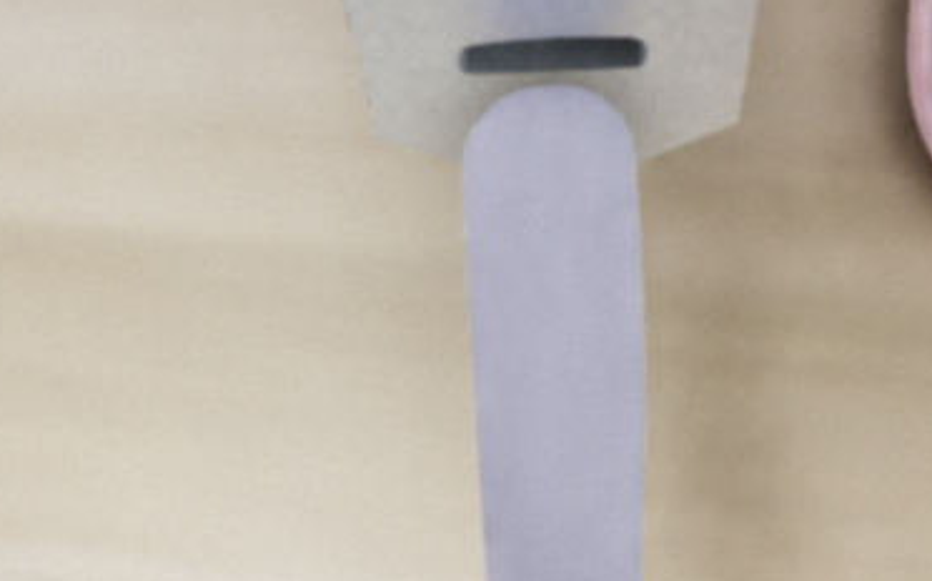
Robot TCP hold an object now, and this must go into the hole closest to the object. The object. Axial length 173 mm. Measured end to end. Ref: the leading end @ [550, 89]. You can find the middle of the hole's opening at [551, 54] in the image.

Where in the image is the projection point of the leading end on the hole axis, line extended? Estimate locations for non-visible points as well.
[551, 74]

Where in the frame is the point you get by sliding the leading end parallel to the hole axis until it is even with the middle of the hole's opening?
[550, 70]

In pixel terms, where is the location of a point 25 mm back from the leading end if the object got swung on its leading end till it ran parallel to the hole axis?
[550, 268]

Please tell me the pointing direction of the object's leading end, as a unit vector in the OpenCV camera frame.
[0.01, -0.92, 0.39]

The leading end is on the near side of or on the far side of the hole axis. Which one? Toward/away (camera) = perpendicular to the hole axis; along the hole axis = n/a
Far side

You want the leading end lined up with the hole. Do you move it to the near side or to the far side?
Near side

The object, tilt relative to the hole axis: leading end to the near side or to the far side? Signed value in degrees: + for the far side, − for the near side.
0

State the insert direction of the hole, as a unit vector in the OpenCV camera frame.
[0.01, -0.92, 0.39]

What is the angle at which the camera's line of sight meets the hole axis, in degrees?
46

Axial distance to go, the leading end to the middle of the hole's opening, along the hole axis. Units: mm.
3 mm

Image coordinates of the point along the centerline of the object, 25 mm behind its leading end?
[550, 268]

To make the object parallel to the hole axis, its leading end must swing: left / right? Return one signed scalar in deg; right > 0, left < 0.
0
